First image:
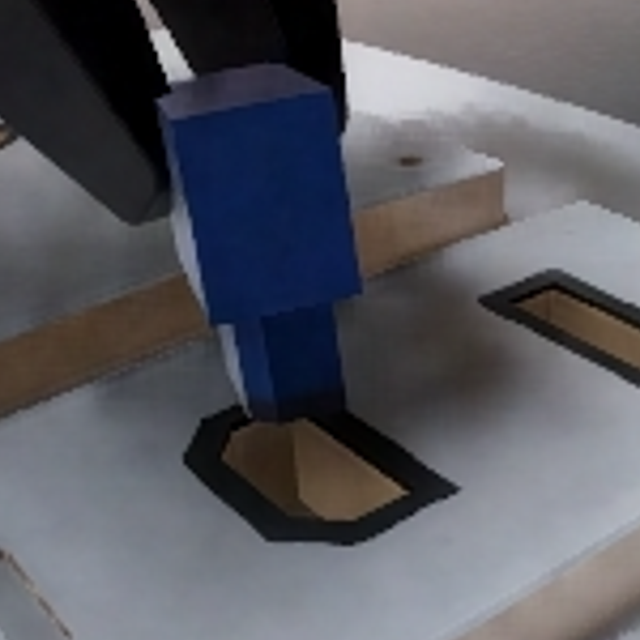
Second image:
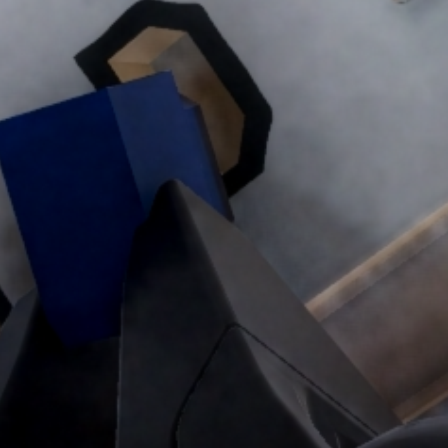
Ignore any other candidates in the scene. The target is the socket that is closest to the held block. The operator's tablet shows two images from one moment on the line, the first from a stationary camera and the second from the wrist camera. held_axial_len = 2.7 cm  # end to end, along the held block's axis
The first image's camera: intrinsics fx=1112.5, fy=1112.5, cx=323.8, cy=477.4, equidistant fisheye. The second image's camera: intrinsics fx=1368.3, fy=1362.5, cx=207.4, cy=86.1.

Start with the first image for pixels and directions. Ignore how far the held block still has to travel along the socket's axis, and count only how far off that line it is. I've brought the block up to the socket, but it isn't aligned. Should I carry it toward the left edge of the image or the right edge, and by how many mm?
The right edge, 1.1 mm

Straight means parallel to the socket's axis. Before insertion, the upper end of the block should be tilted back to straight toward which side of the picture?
Right

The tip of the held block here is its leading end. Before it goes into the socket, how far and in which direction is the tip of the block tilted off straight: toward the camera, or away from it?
7° toward the camera

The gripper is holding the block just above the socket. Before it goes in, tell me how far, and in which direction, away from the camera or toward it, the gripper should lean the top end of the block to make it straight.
7 degrees, toward the camera

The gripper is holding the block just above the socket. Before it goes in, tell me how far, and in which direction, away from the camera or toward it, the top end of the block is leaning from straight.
7 degrees, away from the camera

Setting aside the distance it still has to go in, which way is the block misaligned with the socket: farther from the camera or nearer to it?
Farther

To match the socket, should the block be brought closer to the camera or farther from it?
Closer
